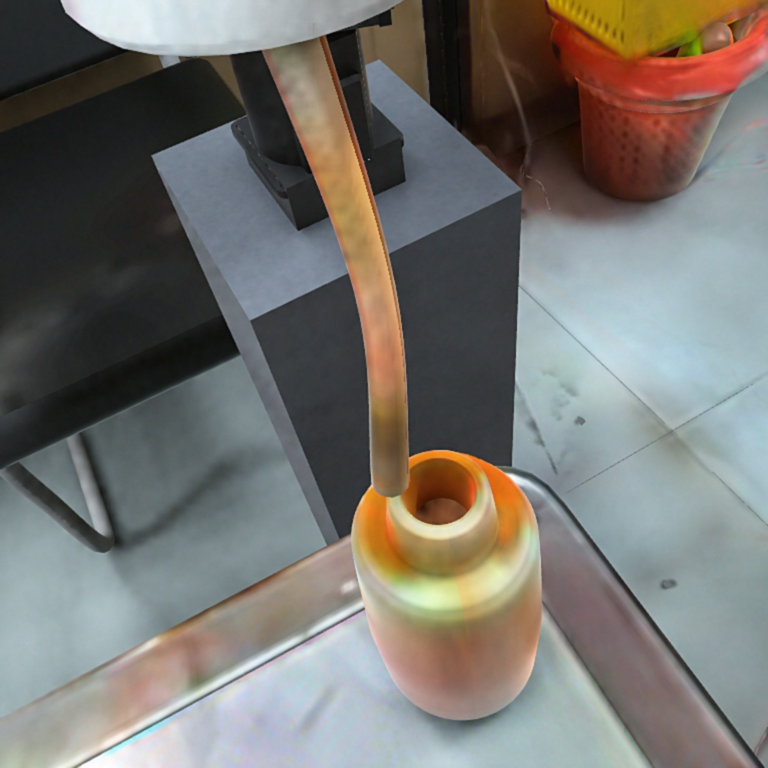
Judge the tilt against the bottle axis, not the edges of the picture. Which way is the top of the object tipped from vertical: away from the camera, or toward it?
away

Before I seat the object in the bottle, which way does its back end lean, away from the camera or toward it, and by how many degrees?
Away from the camera, by 5 degrees.

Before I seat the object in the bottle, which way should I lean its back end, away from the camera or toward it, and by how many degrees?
Toward the camera, by 5 degrees.

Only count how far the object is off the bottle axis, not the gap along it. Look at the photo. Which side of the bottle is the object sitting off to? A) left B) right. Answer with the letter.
A

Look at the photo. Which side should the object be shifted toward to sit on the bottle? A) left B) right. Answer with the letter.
B

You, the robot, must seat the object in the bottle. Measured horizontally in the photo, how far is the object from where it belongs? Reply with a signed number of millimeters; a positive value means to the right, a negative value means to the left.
-8.4 mm

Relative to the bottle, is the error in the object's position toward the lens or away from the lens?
Toward the lens

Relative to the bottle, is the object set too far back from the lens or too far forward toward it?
Too far forward toward the lens, 3.7 mm.

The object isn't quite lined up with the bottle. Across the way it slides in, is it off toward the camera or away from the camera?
toward
